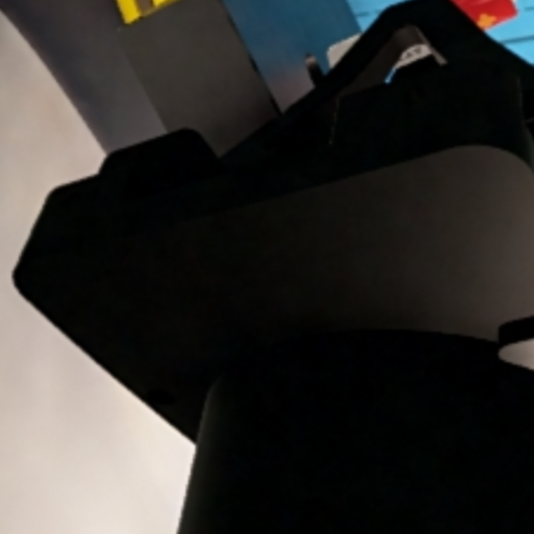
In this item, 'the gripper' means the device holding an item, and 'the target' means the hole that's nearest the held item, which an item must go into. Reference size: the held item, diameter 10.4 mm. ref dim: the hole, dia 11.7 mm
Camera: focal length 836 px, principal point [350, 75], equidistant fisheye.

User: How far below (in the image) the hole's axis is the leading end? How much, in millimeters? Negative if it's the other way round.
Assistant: 0

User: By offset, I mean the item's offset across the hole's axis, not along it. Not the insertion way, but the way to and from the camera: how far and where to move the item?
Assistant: 7 mm closer to the camera

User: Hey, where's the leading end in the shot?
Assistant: [336, 68]

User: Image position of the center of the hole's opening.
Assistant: [317, 77]

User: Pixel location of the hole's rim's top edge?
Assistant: [307, 53]

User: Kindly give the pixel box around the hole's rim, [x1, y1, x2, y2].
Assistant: [305, 53, 330, 101]

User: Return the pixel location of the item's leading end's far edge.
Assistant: [341, 66]

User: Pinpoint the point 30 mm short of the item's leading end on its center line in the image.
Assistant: [456, 16]

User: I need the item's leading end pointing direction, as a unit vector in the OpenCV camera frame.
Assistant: [-0.90, 0.39, 0.22]

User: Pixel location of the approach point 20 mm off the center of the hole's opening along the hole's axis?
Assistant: [399, 41]

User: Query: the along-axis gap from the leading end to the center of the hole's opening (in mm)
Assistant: 3 mm

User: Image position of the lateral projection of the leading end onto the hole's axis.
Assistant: [330, 71]

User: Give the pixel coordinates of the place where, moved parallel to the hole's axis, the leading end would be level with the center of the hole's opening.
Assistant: [325, 74]

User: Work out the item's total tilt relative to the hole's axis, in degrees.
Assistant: 1°

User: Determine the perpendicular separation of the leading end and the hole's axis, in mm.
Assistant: 7 mm
